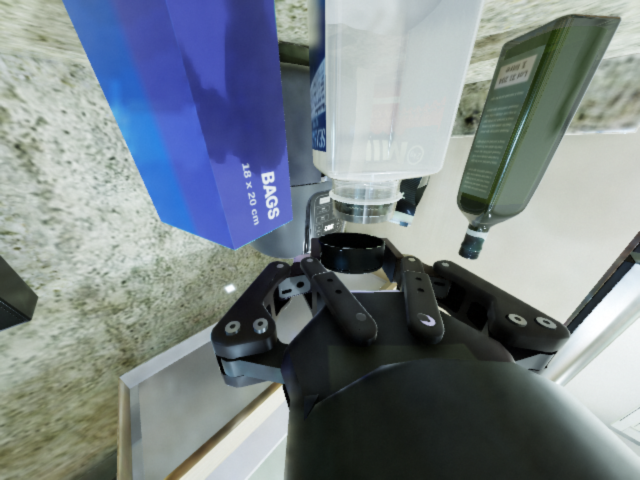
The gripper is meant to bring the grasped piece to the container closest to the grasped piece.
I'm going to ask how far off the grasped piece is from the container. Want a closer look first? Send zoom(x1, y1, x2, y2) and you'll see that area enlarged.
zoom(280, 150, 430, 300)
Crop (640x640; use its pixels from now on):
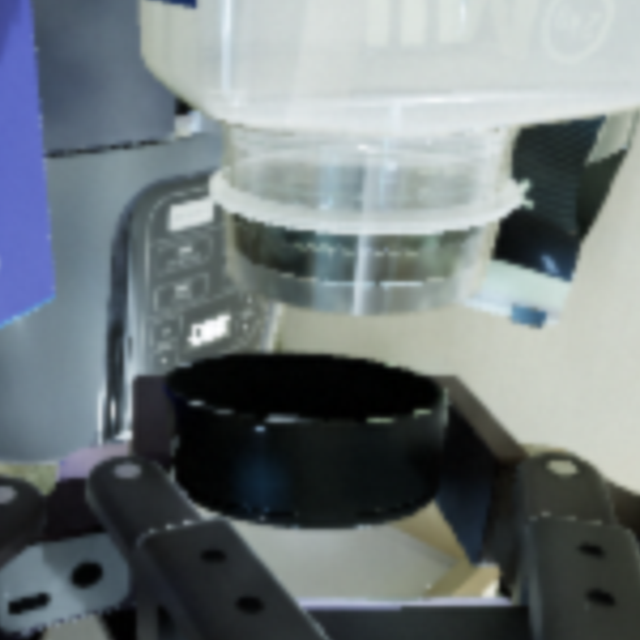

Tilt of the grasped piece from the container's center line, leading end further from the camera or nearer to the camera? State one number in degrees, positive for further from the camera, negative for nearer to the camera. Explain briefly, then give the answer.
Leading end at (301,381)
10 mm back along its center line: (298,430)
If it were straight, that would be at (298,426)
The difference has a component of 5.4 px nearer to the camera
At about 2.52 px/mm, that's 5.4 / 2.52 = 2.1 mm
Its back end leans asin(2.1 / 10) = 12° that way, so its leading end points further from the camera
Final answer: 12

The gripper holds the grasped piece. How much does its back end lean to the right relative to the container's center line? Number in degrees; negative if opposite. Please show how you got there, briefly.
Leading end at (301,381)
10 mm back along its center line: (298,430)
If it were straight, that would be at (298,426)
The difference has a component of 0.5 px to the right
At about 5.07 px/mm, that's 0.5 / 5.07 = 0.1 mm
Its back end leans asin(0.1 / 10) = 1° that way, so its leading end points to the left
Final answer: 1
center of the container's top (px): (352,269)
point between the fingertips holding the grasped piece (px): (290,412)
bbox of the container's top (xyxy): [227, 232, 484, 317]
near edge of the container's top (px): (352,317)
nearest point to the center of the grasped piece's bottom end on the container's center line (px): (344,360)
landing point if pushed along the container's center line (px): (306,287)
